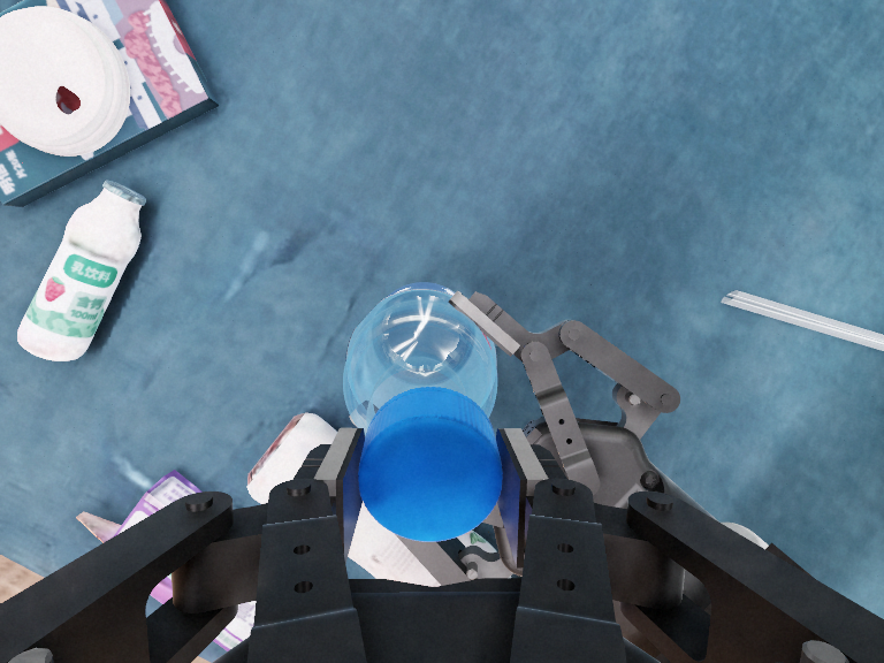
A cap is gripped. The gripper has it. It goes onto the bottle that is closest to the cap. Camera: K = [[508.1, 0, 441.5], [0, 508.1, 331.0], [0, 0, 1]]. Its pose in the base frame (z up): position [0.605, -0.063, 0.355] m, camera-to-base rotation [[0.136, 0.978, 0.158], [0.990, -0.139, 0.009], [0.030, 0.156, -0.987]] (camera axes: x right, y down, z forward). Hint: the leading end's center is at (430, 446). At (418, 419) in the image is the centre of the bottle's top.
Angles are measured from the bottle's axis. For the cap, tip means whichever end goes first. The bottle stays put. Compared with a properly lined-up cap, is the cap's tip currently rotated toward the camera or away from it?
The tip is rotated 8° toward the camera.
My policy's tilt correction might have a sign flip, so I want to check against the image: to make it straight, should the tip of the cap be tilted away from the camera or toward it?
The tip should be tilted away from the camera.
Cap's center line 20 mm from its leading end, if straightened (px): (431, 474)
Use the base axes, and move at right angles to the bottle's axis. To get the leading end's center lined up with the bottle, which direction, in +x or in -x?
-x
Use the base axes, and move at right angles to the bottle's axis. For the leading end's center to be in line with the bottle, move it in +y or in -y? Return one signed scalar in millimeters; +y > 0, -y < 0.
-2.9
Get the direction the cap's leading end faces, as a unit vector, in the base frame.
[-0.14, 0.02, -0.99]
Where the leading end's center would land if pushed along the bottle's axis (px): (430, 438)
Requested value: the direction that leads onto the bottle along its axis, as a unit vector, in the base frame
[0.00, 0.00, -1.00]
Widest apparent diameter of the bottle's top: 105 px
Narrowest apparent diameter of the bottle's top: 100 px
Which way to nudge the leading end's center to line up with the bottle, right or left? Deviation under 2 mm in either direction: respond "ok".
Left
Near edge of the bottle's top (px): (418, 368)
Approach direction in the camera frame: [-0.03, -0.16, 0.99]
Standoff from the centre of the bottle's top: 6.7 mm
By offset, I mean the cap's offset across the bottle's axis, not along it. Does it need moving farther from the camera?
No.
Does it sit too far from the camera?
Yes.
